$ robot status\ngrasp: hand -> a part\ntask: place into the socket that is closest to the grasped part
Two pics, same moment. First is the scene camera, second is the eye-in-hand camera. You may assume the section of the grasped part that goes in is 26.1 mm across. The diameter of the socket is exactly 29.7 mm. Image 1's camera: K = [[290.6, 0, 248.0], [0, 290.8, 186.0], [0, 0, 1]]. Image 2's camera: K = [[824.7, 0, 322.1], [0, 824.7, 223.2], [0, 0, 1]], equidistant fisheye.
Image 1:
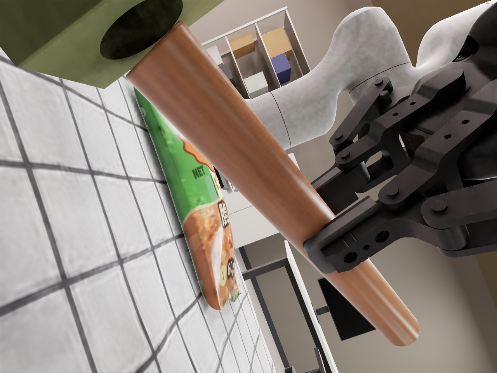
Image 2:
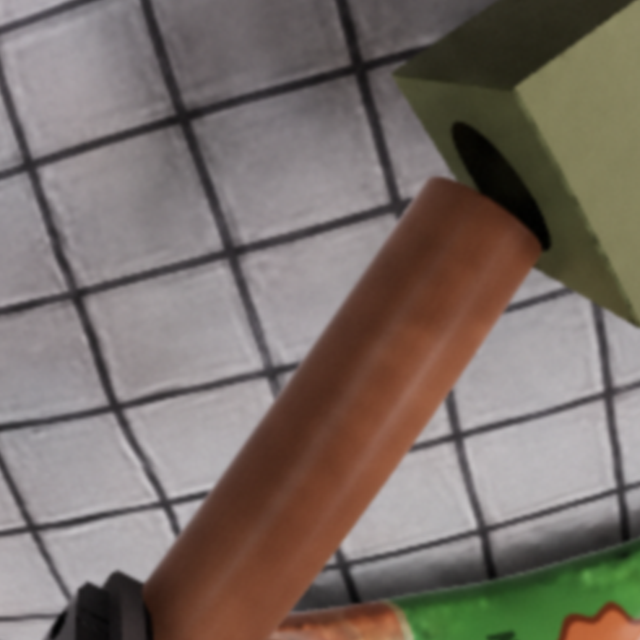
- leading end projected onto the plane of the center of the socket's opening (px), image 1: [143, 34]
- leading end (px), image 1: [151, 46]
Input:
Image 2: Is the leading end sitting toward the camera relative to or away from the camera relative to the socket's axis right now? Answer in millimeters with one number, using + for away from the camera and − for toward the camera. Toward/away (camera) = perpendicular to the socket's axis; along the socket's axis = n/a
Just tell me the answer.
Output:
+2.3
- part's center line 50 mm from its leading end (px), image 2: [336, 431]
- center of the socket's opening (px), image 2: [499, 187]
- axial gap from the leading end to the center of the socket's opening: 4.3 mm
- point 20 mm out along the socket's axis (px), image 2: [414, 249]
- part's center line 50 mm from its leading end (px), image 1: [245, 153]
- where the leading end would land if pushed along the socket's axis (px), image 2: [504, 198]
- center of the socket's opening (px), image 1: [143, 29]
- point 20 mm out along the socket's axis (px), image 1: [182, 86]
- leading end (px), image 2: [487, 212]
